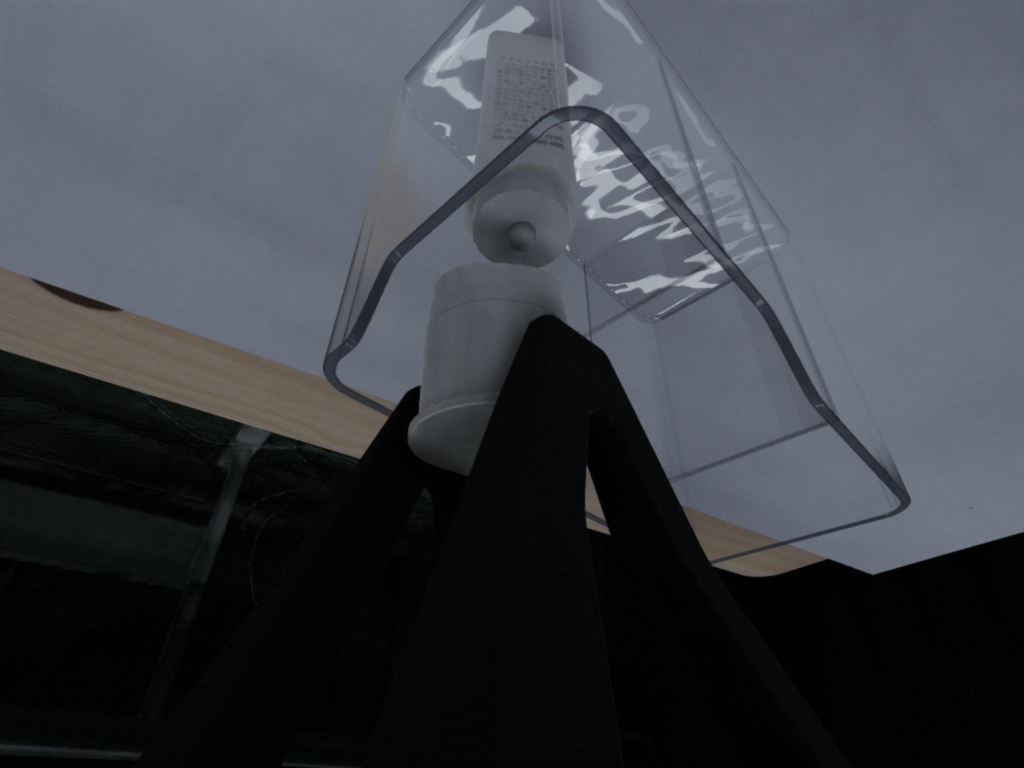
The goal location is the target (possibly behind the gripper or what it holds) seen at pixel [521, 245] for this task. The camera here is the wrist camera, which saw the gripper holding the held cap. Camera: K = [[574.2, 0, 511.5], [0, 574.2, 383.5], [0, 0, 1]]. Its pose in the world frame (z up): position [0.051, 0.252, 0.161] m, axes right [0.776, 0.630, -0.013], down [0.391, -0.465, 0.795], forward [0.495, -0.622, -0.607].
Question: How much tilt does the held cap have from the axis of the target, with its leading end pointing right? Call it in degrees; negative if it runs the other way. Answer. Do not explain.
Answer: -2
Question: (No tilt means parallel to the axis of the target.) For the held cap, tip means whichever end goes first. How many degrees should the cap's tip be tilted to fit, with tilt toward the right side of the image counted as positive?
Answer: 2°
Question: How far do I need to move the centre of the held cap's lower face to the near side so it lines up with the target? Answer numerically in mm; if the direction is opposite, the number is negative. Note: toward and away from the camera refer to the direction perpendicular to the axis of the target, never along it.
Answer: 0
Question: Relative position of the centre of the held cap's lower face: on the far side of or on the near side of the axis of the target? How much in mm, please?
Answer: 0 mm
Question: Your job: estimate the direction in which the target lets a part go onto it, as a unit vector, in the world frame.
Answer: [0.00, 0.00, -1.00]
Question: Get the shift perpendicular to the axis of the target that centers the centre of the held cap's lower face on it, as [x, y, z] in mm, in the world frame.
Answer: [3.0, 2.9, 0.0]
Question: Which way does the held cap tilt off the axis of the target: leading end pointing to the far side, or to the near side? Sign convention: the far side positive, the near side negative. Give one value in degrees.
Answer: -7
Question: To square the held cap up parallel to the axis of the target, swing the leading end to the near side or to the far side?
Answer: far side
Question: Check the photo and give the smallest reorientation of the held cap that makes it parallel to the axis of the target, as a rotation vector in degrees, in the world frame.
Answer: [-4, -6, 0]
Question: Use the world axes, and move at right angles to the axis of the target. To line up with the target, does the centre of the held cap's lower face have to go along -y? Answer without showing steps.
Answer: no
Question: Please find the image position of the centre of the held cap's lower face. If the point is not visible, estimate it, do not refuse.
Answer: (497, 307)
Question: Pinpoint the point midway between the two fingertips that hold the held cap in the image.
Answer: (501, 369)
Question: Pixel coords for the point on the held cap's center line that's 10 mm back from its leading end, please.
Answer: (497, 355)
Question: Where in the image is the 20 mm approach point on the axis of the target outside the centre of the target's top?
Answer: (521, 322)
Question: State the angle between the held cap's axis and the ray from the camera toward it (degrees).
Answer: 52
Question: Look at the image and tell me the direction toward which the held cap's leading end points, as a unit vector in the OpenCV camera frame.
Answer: [-0.02, -0.86, 0.51]
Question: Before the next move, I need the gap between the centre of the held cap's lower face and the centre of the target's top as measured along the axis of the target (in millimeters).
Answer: 16
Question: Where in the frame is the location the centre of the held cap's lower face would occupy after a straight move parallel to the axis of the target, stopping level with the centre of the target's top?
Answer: (499, 247)
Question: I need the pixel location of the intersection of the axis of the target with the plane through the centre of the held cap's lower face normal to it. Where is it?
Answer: (521, 306)
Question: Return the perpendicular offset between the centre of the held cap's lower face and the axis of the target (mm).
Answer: 4
